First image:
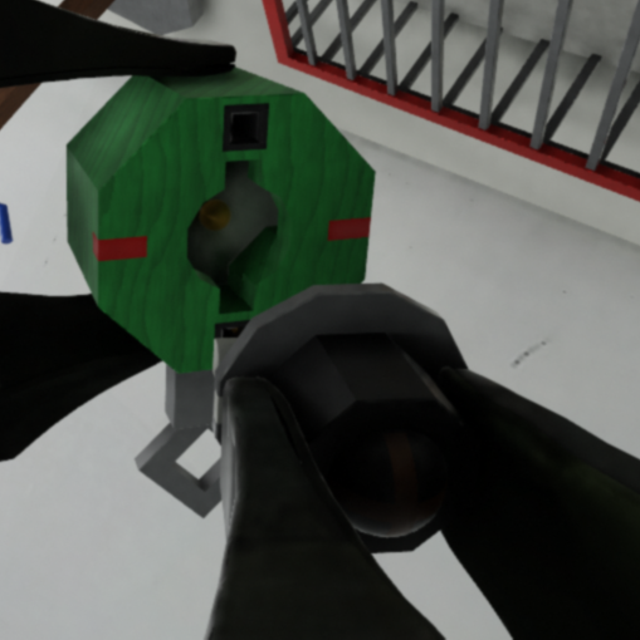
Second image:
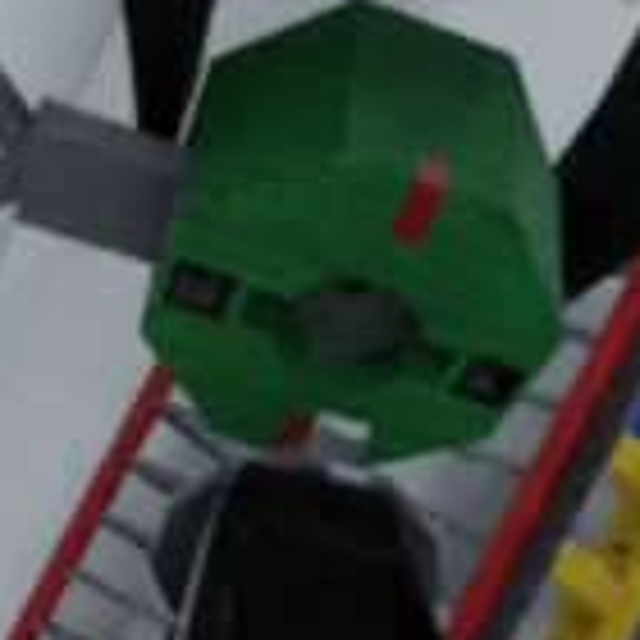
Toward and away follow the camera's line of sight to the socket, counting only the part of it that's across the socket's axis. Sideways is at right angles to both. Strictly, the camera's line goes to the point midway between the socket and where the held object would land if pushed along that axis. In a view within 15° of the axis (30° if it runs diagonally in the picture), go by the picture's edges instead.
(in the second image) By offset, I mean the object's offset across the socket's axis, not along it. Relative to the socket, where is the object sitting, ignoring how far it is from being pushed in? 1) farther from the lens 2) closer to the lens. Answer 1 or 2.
2
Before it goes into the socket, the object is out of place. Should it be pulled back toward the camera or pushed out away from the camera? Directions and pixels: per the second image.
Pushed out
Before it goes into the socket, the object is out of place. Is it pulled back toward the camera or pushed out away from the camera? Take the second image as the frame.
Pulled back
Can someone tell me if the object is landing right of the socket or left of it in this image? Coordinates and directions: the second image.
It's landing left of it.
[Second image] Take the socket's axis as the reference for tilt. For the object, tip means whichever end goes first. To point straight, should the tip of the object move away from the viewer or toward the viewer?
toward
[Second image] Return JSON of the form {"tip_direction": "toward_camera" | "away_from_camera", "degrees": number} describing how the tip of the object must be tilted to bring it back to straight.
{"tip_direction": "toward_camera", "degrees": 10}
